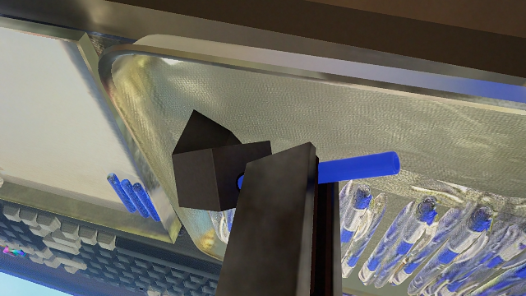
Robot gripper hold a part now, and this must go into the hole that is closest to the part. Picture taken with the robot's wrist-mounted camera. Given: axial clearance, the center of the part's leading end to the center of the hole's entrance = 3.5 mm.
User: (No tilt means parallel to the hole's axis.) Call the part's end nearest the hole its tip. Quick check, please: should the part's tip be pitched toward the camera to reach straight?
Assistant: No

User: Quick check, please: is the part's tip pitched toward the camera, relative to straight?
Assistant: Yes

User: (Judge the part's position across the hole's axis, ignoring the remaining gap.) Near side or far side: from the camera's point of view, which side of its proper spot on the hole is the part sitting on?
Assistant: Near side

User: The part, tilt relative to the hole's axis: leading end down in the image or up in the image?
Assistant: Down

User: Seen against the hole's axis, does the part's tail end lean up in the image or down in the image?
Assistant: Up
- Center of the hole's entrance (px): [245, 183]
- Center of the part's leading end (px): [241, 183]
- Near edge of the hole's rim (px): [235, 183]
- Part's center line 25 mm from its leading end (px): [299, 175]
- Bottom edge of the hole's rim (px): [245, 194]
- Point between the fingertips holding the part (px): [291, 170]
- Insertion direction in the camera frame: [-0.58, 0.08, 0.81]
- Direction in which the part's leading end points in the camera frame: [-0.77, 0.16, 0.61]
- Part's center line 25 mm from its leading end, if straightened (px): [285, 183]
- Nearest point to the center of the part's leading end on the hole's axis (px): [250, 183]
